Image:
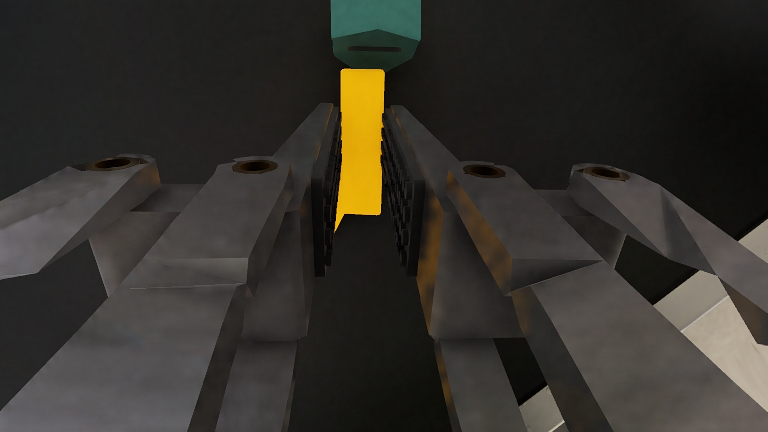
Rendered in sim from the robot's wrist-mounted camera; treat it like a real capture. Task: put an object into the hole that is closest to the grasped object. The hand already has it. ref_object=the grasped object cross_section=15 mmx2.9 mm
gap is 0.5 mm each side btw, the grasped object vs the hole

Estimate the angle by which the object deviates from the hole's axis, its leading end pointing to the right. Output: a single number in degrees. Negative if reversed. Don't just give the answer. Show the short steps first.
Leading end at [362, 69]
50 mm back along its center line: [360, 211]
If it were straight, that would be at [363, 214]
The difference has a component of 3.2 px to the left
At about 2.76 px/mm, that's 3.2 / 2.76 = 1.2 mm
Its rear end leans asin(1.2 / 50) = 1° that way, so its leading end points to the right
Answer: 1

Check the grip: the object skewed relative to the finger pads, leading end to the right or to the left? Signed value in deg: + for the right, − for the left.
0

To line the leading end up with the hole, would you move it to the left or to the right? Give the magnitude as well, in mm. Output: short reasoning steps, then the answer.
Leading end at [362, 69], hole at [374, 48]
Gap along the axis ≈ 4.5 mm
Pushed straight in, it lands at [362, 55]
Its miss has a component of 12.5 px to the left
Scale that way ≈ 3.0 px/mm
Offset = 12.5 / 3.0 = 4.2 mm
Answer: Right, 4.2 mm

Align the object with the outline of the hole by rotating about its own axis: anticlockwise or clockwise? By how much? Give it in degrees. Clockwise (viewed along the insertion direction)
Clockwise, 9°

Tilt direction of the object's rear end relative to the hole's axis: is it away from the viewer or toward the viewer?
Away

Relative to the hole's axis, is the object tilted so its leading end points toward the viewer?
Yes

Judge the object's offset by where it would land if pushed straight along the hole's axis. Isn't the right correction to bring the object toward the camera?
Yes

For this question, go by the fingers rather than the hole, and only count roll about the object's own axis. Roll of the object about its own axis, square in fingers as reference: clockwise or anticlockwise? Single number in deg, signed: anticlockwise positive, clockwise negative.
9
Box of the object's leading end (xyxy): [340, 68, 384, 70]
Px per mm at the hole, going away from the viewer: 1.1
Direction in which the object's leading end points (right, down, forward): [0.03, -0.97, -0.23]
